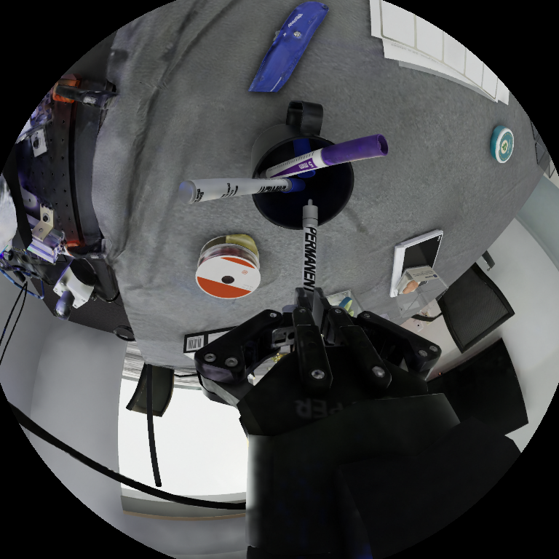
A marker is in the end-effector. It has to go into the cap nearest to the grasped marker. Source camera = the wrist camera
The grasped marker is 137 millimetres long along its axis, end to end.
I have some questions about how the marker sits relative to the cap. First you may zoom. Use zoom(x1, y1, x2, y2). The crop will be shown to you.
zoom(250, 140, 360, 250)
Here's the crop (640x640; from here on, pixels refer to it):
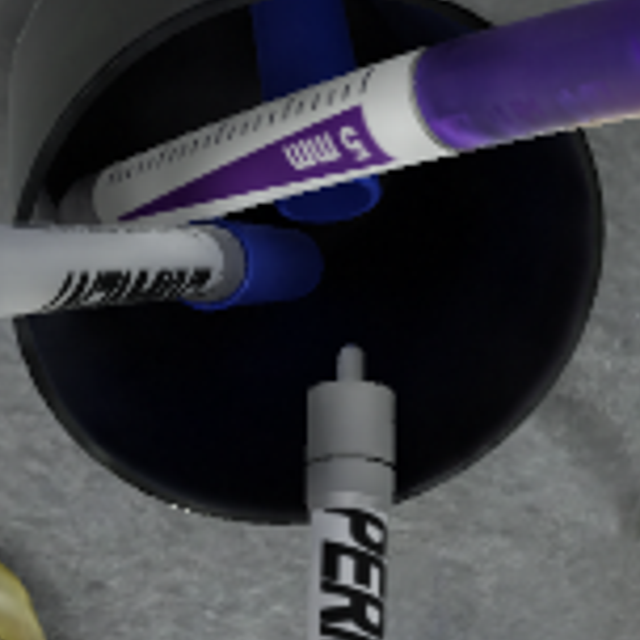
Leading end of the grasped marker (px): [351, 345]
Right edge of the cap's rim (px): [373, 194]
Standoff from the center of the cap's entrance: 26.1 mm
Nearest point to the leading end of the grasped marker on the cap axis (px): [349, 349]
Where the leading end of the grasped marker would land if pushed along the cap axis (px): [329, 195]
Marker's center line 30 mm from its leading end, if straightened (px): [374, 538]

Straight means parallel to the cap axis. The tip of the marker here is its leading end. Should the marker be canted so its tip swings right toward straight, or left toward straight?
Left

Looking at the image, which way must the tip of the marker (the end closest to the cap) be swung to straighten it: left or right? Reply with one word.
left

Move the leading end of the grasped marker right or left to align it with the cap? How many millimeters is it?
Left, 0.3 mm

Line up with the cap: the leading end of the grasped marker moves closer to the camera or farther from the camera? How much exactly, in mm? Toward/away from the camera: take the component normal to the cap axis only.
Farther, 1.6 mm
